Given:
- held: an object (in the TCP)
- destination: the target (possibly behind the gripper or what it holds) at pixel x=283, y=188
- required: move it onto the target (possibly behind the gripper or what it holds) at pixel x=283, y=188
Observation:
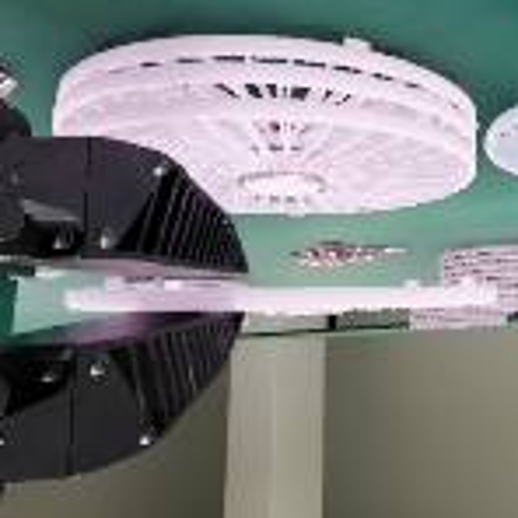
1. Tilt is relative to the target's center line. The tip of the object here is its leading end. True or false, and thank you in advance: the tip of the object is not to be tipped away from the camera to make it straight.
False
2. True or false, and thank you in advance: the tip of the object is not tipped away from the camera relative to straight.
True
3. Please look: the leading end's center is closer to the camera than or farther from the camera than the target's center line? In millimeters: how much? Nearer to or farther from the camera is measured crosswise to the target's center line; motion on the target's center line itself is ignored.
Can't tell exactly from this view: somewhere between 17 mm closer and 7 mm farther. I'd look again from closer, or from another side.
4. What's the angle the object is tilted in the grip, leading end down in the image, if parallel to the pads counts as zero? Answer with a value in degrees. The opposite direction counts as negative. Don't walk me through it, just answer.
-89
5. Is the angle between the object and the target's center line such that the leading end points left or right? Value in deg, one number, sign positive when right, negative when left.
1
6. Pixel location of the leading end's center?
x=300, y=279
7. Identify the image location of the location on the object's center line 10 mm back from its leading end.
x=300, y=307
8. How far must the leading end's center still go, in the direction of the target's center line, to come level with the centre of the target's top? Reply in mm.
33 mm
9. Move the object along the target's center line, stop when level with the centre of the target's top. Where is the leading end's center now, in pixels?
x=302, y=189
